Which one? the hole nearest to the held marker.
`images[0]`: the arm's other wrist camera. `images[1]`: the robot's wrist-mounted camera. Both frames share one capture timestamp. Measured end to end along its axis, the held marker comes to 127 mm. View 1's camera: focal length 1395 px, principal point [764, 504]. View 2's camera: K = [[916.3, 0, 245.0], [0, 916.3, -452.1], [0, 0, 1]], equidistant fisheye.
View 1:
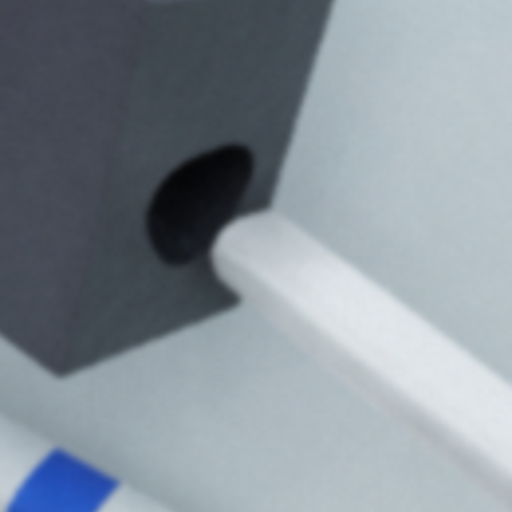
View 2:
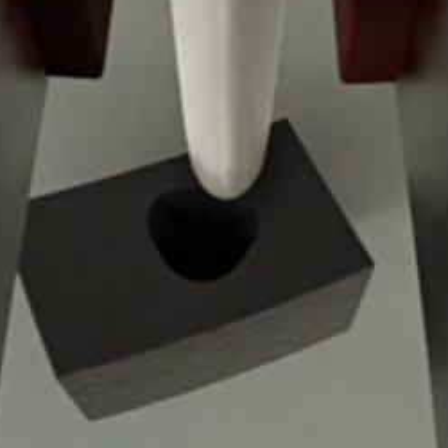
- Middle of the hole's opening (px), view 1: [199, 203]
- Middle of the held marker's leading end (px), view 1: [241, 243]
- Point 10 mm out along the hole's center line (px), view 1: [259, 246]
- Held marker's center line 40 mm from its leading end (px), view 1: [452, 407]
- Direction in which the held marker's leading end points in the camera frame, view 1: [-0.78, -0.59, 0.20]
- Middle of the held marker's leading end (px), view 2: [226, 166]
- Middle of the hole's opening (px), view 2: [202, 230]
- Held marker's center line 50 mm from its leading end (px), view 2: [227, 42]
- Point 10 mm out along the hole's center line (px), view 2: [201, 208]
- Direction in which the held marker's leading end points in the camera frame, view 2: [-0.02, 0.85, 0.53]
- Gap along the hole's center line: 1.2 mm
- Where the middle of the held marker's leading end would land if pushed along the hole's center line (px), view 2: [227, 169]
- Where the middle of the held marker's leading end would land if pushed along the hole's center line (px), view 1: [235, 238]
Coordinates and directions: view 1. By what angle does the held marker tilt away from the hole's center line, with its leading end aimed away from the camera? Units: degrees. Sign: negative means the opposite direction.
6
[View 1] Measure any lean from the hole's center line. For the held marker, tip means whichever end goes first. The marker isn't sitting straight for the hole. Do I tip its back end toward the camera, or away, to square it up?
Away
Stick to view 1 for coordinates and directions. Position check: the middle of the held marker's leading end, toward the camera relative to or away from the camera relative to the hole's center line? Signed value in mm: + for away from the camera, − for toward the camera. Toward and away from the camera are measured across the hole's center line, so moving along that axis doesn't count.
12.8
